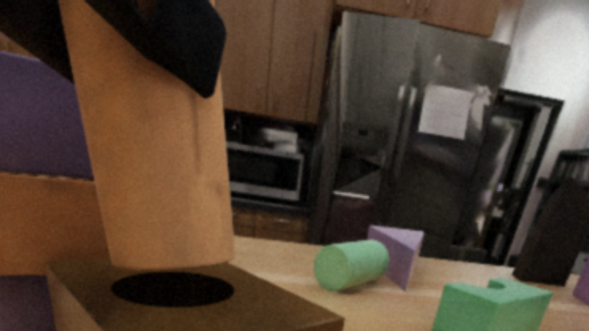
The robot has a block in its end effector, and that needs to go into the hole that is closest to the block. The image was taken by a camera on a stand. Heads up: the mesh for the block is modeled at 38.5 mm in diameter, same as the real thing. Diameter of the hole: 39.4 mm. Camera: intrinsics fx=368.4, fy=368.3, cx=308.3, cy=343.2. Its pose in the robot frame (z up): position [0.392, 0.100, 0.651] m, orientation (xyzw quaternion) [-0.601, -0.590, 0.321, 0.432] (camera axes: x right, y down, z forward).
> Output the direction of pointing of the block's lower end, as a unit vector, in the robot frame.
[0.07, 0.12, -0.99]

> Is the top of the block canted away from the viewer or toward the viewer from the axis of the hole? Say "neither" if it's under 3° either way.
Away

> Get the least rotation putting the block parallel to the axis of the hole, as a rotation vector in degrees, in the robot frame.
[-7, 4, 0]

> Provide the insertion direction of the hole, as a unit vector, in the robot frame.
[0.00, 0.00, -1.00]

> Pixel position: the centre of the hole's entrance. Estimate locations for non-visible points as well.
(175, 287)

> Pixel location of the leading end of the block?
(176, 260)

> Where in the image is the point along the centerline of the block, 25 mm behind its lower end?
(165, 177)

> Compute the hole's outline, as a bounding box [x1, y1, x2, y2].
[110, 271, 234, 307]

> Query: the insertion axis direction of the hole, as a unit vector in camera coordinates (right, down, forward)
[-0.12, 0.90, 0.42]

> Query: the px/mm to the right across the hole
3.1

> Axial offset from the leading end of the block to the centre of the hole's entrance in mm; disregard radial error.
9.3 mm

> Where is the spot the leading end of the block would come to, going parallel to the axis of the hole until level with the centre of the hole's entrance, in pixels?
(177, 287)
